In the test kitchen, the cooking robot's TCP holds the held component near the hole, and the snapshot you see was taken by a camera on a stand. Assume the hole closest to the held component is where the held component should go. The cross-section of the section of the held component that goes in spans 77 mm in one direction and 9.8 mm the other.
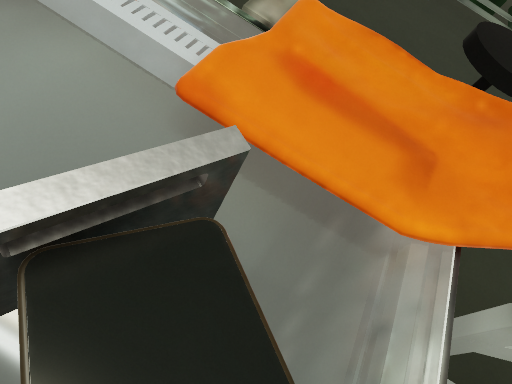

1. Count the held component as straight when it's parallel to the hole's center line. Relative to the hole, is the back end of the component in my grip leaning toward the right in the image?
No
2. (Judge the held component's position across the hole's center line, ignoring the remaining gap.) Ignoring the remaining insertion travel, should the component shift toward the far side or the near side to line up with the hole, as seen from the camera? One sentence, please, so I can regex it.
It should shift toward the near side.
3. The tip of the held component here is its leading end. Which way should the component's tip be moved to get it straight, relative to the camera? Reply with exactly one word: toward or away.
toward
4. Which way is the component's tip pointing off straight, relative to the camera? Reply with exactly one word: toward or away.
away
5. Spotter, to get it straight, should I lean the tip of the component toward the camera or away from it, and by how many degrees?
Toward the camera, 15°
